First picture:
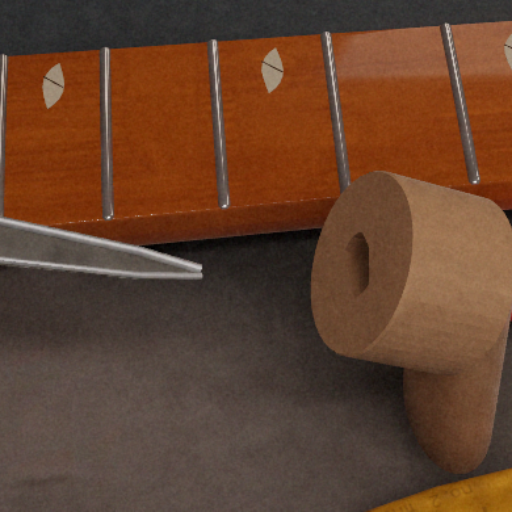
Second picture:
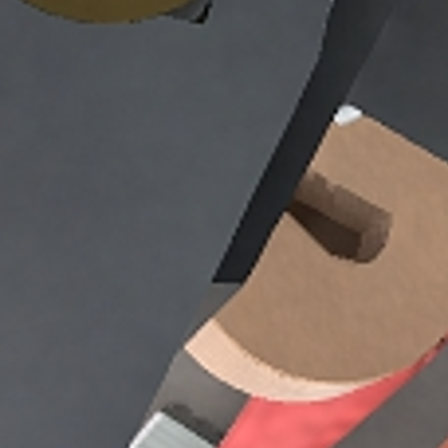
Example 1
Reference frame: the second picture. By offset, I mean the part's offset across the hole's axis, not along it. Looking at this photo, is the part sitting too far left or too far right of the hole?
It's sitting too far left.
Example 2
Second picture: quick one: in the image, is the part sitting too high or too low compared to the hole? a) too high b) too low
a
